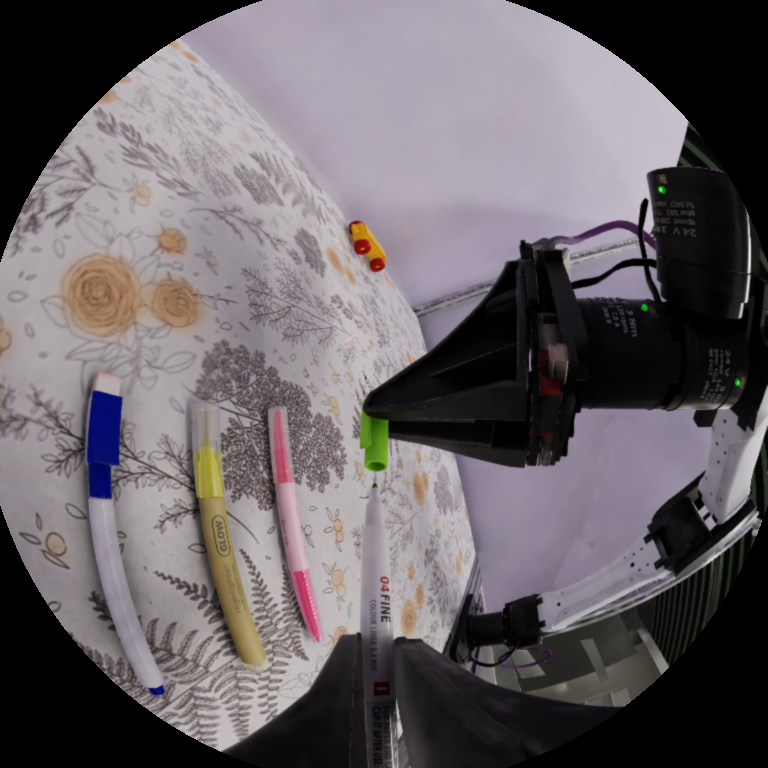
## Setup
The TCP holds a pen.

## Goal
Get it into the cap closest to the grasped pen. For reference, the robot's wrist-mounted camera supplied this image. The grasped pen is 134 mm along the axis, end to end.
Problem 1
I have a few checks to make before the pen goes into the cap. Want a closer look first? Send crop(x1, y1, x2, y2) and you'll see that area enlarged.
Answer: crop(280, 420, 430, 570)
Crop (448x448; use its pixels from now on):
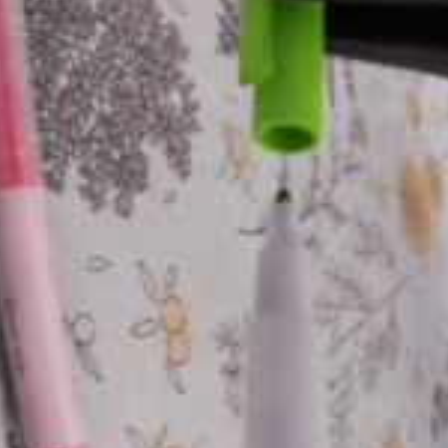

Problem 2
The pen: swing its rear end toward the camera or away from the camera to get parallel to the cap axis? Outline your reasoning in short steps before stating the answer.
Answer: If it were straight, the pen would be seen about 66° from end-on
It's seen about 53° from end-on
Its rear end leans 66 - 53 = 13° toward the camera, so its leading end points away from the camera
So: Away

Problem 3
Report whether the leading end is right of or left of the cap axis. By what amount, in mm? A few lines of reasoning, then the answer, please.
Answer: Leading end at (283, 187), cap at (286, 138)
Gap along the axis ≈ 11.4 mm
Pushed straight in, it lands at (286, 120)
Its miss has a component of 1.1 px left
Scale that way ≈ 6.51 px/mm
Offset = 1.1 / 6.51 = 0.2 mm
So: Left, 0.2 mm

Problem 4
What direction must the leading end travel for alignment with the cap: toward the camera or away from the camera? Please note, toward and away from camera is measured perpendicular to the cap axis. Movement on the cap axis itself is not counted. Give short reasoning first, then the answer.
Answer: Leading end at (283, 187), cap at (286, 138)
Gap along the axis ≈ 11.4 mm
Pushed straight in, it lands at (286, 120)
Its miss has a component of 18.1 px toward the camera
Scale that way ≈ 3.06 px/mm
Offset = 18.1 / 3.06 = 5.9 mm
So: Away

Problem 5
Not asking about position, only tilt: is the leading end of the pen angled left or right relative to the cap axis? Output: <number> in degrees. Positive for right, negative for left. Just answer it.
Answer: -2
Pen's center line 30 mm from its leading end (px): (284, 377)
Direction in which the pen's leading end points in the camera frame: [-0.02, -0.54, 0.84]
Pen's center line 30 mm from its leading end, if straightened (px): (277, 391)
